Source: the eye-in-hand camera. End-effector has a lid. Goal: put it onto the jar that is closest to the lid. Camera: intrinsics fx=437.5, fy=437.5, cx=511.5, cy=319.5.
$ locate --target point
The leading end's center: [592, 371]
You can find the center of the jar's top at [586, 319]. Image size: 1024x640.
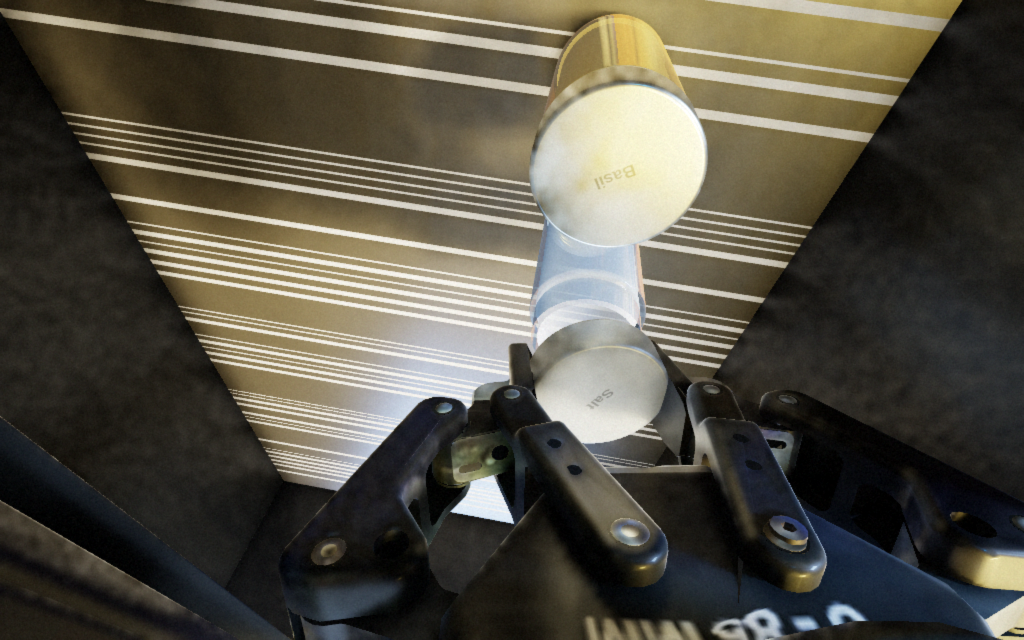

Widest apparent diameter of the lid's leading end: 131 px
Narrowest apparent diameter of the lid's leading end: 96 px
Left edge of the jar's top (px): [530, 317]
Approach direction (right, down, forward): [0.14, -0.68, 0.72]
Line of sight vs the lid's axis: 43°
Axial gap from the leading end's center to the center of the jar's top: 22.7 mm
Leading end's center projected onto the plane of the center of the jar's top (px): [592, 325]
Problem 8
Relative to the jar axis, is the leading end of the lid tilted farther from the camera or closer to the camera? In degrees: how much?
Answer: Farther, 8°
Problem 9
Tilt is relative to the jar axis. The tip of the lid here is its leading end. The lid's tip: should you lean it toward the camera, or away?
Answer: toward
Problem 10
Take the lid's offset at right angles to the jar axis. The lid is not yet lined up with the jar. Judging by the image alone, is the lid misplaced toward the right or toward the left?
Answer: Toward the right
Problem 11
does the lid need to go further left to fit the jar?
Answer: yes
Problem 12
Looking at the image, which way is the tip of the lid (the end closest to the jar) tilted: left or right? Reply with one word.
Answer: left
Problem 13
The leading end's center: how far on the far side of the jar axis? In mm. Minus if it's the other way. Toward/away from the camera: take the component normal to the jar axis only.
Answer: 3.1
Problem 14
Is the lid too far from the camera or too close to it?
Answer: Too far from the camera, by 3.1 mm.
